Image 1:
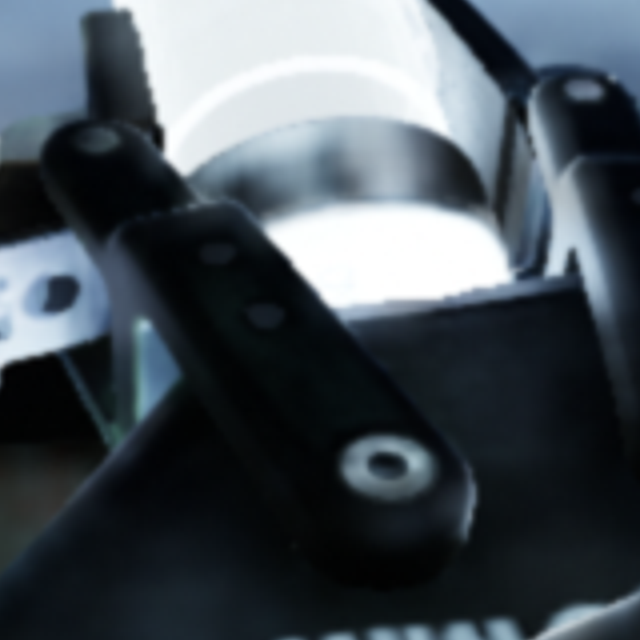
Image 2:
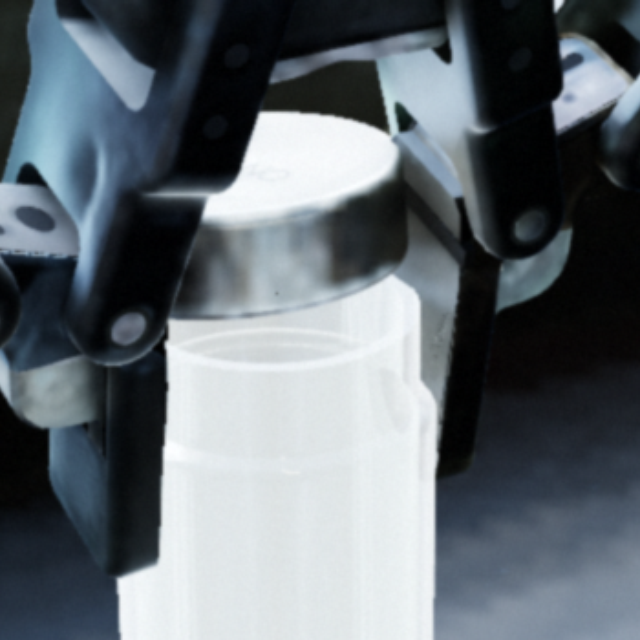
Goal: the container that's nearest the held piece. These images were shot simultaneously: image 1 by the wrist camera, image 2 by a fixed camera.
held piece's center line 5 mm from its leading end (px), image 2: [236, 223]
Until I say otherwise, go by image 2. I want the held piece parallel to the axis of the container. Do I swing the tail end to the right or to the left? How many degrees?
4.3 degrees right
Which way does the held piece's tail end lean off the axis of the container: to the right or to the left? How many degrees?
4.3 degrees left
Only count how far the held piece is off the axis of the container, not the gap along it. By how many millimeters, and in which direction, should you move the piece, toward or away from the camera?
5.0 mm toward the camera
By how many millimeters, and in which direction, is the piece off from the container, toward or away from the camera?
5.0 mm away from the camera
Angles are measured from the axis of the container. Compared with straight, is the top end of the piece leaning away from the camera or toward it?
Away
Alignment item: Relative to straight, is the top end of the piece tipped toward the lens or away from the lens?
The top end is tipped 4.2° away from the lens.
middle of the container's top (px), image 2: [271, 305]
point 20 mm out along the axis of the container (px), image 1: [329, 297]
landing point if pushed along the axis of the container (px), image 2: [240, 289]
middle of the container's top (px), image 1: [301, 175]
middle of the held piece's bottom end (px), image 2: [239, 260]
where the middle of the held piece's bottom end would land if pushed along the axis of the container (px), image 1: [308, 210]
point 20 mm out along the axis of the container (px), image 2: [270, 160]
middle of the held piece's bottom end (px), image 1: [313, 233]
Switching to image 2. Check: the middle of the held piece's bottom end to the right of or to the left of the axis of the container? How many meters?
0.0041 m left
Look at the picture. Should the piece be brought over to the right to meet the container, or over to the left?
right
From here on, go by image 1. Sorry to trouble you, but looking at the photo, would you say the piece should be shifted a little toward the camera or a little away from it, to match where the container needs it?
toward
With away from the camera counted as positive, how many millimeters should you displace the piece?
-6.5 mm
